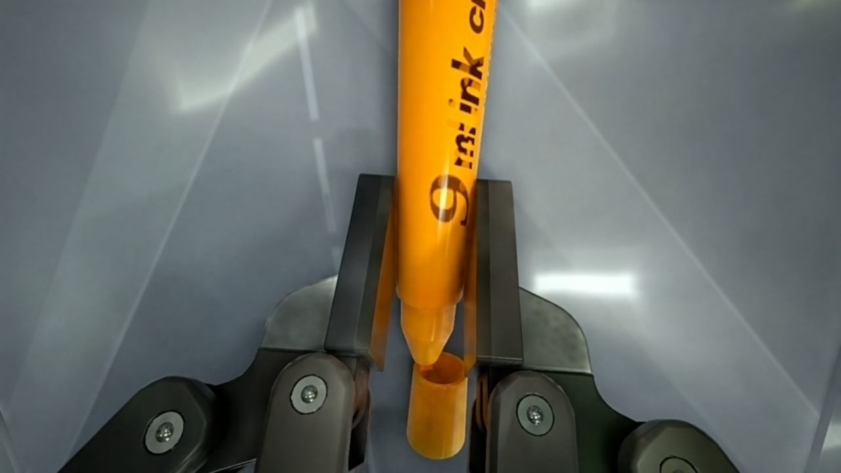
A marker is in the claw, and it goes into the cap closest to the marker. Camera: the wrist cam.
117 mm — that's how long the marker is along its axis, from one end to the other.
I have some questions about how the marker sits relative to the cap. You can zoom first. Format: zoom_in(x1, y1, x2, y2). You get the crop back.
zoom_in(320, 270, 490, 440)
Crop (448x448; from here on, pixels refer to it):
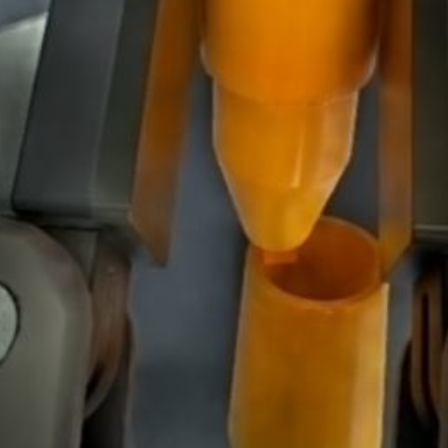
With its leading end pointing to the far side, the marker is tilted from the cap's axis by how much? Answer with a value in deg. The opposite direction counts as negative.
+5
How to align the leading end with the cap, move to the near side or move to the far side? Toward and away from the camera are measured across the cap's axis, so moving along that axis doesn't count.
Far side
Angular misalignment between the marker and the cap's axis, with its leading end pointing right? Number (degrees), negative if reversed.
0
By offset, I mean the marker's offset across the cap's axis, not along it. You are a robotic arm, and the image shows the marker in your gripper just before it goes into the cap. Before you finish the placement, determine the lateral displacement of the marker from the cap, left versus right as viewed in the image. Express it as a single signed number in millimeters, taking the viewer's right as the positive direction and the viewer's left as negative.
-4 mm
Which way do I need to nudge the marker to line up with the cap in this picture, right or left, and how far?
Right, 4 mm
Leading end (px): [278, 262]
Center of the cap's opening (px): [317, 257]
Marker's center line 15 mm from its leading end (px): [286, 148]
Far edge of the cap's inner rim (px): [319, 219]
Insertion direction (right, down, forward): [-0.05, 0.95, 0.30]
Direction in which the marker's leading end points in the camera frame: [-0.05, 0.92, 0.38]
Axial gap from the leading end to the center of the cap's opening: 2 mm
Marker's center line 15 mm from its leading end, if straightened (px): [286, 141]
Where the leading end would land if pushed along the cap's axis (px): [277, 275]
